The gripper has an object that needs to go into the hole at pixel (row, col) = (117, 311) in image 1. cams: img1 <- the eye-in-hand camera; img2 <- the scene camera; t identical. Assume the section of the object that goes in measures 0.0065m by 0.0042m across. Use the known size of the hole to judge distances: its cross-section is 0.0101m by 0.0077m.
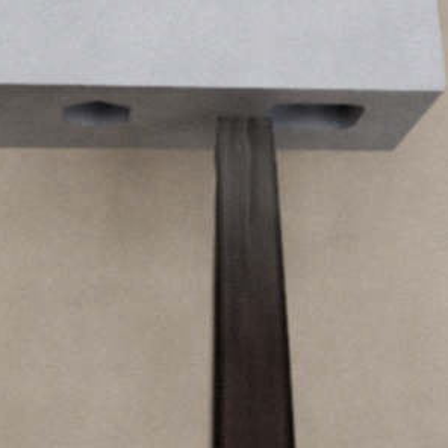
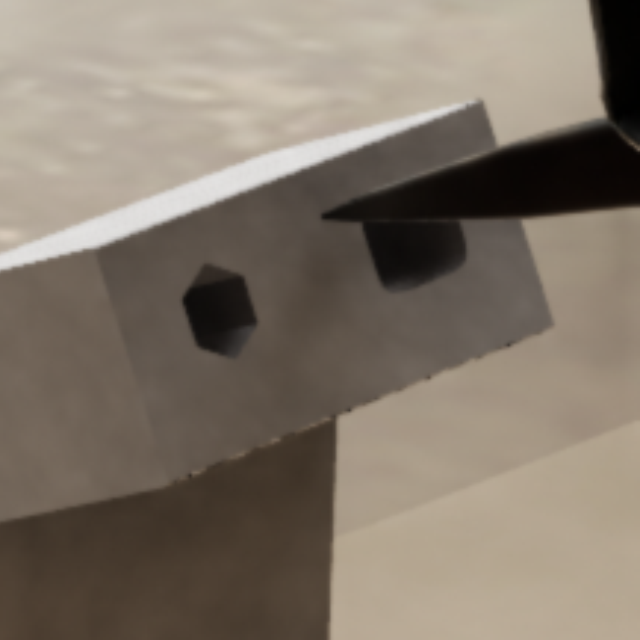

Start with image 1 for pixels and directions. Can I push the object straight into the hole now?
Not yet. Swing the object's back end 2.5° to the near side, pivoting on its leading end. Move the object 6.7 mm right and 5.5 mm to the far side. Then guide it straight in.
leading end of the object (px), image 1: x=244, y=117
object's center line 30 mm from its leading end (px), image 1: x=251, y=440
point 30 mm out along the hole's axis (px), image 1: x=332, y=423
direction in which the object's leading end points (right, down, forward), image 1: [-0.02, -0.94, 0.33]
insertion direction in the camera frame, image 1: [-0.04, -0.93, 0.37]
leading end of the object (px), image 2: x=345, y=207
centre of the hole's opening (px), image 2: x=414, y=235
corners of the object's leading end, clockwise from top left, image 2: x=318, y=210, x=367, y=190, x=371, y=205, x=322, y=225
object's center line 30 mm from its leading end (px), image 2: x=614, y=161
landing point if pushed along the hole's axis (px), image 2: x=331, y=211
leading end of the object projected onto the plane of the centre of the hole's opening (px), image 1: x=243, y=101
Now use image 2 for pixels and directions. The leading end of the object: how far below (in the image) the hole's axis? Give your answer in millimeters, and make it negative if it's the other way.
-3.3
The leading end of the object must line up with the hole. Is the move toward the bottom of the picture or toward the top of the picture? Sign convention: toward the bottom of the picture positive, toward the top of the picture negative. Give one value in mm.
3.3
